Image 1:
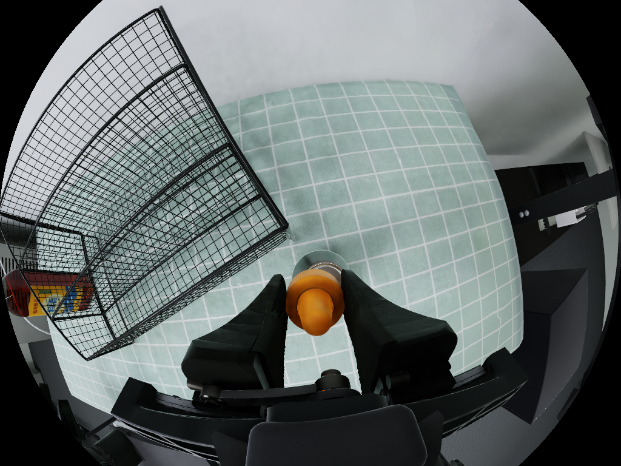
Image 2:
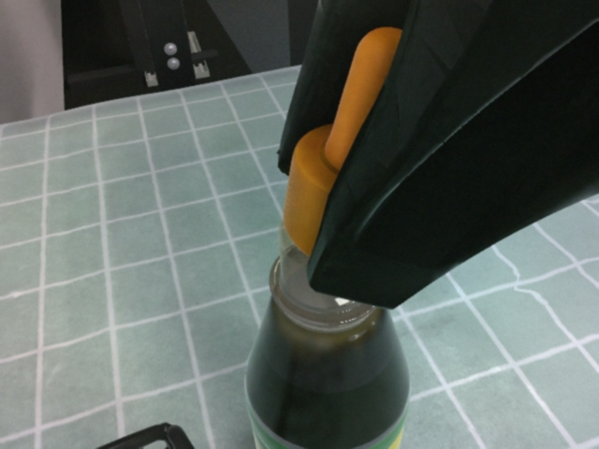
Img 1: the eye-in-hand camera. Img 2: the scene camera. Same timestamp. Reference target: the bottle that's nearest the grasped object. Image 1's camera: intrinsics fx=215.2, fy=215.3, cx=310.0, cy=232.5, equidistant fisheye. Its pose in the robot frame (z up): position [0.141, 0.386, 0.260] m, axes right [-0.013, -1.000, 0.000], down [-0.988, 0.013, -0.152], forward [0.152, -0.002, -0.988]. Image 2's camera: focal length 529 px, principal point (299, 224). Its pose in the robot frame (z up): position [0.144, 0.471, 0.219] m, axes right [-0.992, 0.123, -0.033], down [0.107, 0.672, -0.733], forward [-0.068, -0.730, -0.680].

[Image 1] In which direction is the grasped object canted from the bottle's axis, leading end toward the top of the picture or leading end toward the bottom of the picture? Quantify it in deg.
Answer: up, 8°
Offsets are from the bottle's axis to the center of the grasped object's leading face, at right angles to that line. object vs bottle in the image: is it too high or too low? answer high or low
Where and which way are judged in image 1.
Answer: low
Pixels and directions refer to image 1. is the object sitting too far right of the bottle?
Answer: no
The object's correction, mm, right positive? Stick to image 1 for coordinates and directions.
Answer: 8 mm
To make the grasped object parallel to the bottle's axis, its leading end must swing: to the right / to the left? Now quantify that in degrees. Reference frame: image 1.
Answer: 0°
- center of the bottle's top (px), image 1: (325, 284)
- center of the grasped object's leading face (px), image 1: (314, 295)
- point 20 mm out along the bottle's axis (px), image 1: (327, 287)
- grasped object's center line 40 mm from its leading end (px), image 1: (316, 322)
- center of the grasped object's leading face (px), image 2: (351, 223)
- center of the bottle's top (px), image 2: (327, 269)
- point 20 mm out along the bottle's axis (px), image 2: (327, 214)
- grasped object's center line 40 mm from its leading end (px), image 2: (388, 56)
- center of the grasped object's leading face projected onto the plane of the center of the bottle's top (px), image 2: (348, 290)
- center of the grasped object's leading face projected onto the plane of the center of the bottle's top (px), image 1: (313, 290)
